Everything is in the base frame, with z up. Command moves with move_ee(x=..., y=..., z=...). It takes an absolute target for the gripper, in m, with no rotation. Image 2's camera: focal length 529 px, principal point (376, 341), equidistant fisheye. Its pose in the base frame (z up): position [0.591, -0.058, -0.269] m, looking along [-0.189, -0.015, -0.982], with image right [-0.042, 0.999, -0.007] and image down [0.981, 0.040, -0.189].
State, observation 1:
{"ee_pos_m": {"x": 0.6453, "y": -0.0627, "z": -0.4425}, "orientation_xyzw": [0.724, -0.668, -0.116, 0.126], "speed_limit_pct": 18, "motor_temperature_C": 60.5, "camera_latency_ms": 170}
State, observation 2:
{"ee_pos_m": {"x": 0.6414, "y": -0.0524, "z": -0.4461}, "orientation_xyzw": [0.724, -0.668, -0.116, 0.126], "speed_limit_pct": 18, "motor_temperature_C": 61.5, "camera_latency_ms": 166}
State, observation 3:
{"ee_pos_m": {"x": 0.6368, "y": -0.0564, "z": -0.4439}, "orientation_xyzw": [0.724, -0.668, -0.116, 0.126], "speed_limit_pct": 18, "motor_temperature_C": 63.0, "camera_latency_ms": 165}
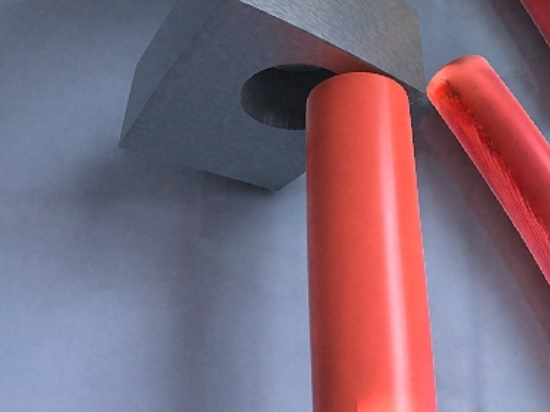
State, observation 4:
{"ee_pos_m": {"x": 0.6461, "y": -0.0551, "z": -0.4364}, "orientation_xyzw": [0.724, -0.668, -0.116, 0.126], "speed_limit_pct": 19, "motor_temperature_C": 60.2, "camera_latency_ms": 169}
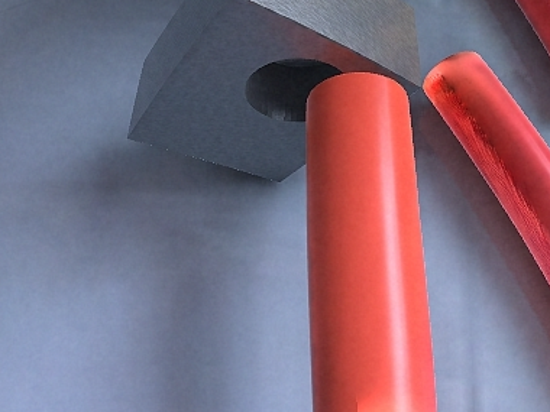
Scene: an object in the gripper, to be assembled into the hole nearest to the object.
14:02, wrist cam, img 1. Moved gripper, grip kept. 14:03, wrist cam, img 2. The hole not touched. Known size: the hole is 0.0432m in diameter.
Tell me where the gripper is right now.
{"x": 0.6461, "y": -0.0551, "z": -0.4364}
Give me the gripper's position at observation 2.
{"x": 0.6414, "y": -0.0524, "z": -0.4461}
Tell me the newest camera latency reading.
169 ms
